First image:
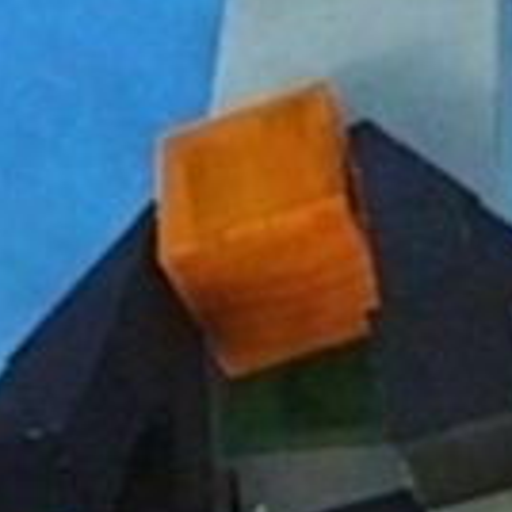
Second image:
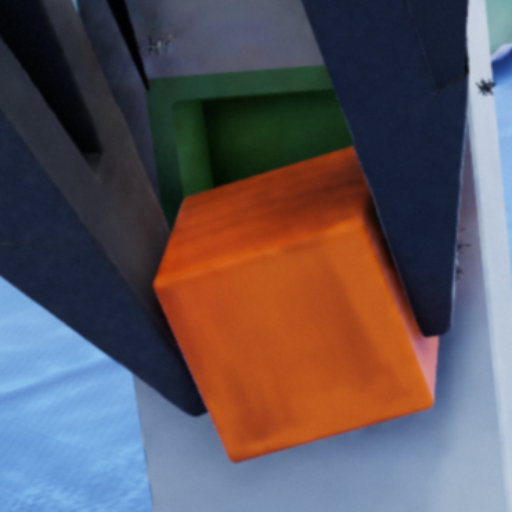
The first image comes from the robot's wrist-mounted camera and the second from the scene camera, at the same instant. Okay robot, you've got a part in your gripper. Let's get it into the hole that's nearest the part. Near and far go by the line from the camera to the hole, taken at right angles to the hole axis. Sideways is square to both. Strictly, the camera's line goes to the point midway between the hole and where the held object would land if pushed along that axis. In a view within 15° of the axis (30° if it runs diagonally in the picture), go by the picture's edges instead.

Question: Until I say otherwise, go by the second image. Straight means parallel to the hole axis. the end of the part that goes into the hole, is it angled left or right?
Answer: left

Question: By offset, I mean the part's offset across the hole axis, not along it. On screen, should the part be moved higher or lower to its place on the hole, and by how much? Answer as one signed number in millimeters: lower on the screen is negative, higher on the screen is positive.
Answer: +6 mm

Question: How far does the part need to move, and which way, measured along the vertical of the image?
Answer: 6 mm toward the top

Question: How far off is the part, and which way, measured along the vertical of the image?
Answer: 6 mm toward the bottom

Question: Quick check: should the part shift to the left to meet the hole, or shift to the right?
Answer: It should shift to the left.

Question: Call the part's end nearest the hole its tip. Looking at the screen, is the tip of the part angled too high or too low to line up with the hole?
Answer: Too high

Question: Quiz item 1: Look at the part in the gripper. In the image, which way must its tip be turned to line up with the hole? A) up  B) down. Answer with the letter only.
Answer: B

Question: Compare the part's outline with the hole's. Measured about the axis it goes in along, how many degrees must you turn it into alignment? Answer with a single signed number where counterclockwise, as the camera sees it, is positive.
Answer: -12 degrees

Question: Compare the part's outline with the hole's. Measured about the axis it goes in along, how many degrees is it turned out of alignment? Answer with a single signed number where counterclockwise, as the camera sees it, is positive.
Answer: +12 degrees

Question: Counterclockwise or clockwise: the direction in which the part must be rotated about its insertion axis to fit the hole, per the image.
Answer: clockwise
